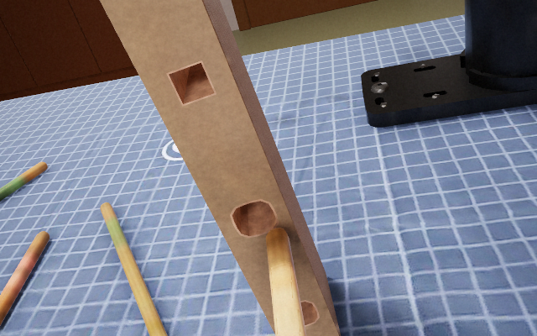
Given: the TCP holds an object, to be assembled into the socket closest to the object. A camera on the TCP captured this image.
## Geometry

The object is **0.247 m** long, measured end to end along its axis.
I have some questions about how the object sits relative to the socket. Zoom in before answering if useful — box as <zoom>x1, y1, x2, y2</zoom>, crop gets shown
<zoom>210, 180, 350, 320</zoom>
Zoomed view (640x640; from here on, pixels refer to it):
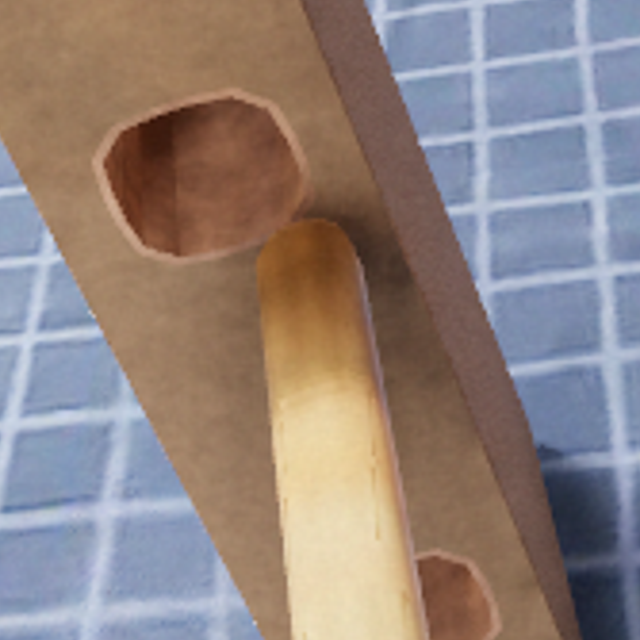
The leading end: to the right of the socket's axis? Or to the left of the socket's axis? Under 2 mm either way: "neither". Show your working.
Leading end at (307, 250), socket at (204, 179)
Gap along the axis ≈ 1.9 mm
Pushed straight in, it lands at (304, 233)
Its miss has a component of 93.5 px right
Scale that way ≈ 14.37 px/mm
Offset = 93.5 / 14.37 = 6.5 mm
Answer: Right
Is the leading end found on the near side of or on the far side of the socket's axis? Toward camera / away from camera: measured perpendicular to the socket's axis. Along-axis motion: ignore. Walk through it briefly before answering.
Leading end at (307, 250), socket at (204, 179)
Gap along the axis ≈ 1.9 mm
Pushed straight in, it lands at (304, 233)
Its miss has a component of 64.4 px to the far side
Scale that way ≈ 11.16 px/mm
Offset = 64.4 / 11.16 = 5.8 mm
Answer: Far side
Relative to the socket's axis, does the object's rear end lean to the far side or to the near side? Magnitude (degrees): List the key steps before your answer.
If it were straight, the object would be seen about 41° from end-on
It's seen about 32° from end-on
Its rear end leans 41 - 32 = 9° to the near side, so its leading end points to the far side
Answer: Near side, 9 degrees
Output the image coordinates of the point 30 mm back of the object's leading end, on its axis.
(346, 526)
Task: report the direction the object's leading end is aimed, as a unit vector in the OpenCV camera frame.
[-0.06, -0.40, 0.91]
